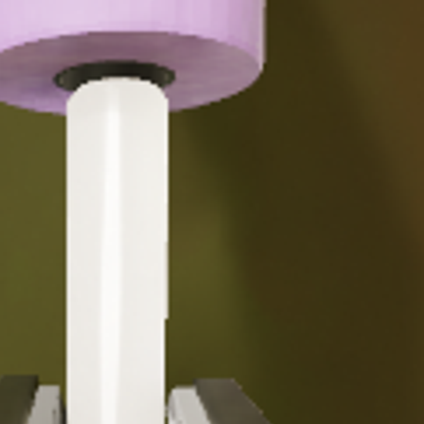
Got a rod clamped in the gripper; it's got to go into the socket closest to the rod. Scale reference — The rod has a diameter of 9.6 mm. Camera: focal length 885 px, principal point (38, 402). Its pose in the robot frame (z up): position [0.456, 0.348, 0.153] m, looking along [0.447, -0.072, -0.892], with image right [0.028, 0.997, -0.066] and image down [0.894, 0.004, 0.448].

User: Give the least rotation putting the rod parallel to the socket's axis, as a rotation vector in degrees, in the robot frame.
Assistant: [0, 0, 0]
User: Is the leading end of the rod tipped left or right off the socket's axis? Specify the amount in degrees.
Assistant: 0°
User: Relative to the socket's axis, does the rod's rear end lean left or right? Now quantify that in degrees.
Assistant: 0°
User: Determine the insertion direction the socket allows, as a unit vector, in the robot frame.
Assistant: [-0.92, 0.00, -0.38]
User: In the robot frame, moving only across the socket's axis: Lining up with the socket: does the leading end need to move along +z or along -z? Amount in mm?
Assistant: -z, 1.6 mm
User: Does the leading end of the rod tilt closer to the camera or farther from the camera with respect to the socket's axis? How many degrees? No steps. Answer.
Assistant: 0°
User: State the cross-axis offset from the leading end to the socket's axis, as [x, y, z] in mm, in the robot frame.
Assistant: [0.7, -0.3, -1.6]
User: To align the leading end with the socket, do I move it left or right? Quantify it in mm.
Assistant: left, 0.3 mm
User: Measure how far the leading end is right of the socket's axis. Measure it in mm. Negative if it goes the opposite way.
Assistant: 0.3
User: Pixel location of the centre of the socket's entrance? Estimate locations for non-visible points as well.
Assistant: (114, 79)
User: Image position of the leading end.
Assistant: (117, 90)
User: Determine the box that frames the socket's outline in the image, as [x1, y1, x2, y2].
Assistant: [59, 62, 169, 94]
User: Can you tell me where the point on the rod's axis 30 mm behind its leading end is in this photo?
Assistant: (115, 402)
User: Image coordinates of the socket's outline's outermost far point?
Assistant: (114, 94)
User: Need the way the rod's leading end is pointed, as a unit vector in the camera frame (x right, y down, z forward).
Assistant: [0.00, -1.00, -0.07]
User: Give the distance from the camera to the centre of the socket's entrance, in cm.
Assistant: 9.3 cm
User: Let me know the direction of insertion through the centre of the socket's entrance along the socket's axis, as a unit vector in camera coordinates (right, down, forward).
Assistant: [0.00, -1.00, -0.07]
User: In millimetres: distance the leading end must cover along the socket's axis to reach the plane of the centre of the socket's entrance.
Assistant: 1.5 mm
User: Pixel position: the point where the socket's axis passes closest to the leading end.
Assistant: (114, 95)
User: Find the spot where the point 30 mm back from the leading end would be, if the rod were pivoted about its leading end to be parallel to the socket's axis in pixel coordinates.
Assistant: (115, 402)
